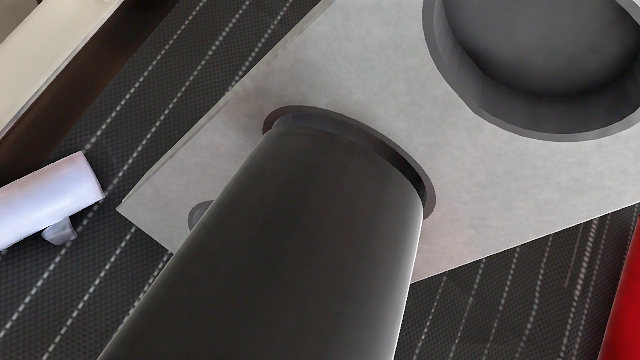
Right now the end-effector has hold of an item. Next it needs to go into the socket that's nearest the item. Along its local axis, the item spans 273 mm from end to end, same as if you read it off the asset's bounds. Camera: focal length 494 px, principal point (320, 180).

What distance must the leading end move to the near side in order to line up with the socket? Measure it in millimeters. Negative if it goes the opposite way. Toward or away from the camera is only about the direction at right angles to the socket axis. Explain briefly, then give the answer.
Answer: Leading end at (341, 183), socket at (346, 170)
Gap along the axis ≈ 9.5 mm
Pushed straight in, it lands at (350, 160)
Its miss has a component of 11.5 px to the near side
Scale that way ≈ 2.81 px/mm
Offset = 11.5 / 2.81 = 4.1 mm
So: -4.1

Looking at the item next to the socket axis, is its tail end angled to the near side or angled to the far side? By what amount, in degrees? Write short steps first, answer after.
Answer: If it were straight, the item would be seen about 45° from end-on
It's seen about 44° from end-on
Its tail end leans 45 - 44 = 1° to the near side, so its leading end points to the far side
So: 1° to the near side

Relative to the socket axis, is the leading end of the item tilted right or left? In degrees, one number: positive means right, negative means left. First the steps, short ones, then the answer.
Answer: Leading end at (341, 183)
30 mm back along its center line: (298, 276)
If it were straight, that would be at (302, 279)
The difference has a component of 3.8 px left
At about 4.89 px/mm, that's 3.8 / 4.89 = 0.8 mm
Its tail end leans asin(0.8 / 30) = 2° that way, so its leading end points right
So: 2
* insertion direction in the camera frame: [0.30, -0.64, 0.71]
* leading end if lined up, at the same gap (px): (336, 194)
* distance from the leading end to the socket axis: 4.1 mm
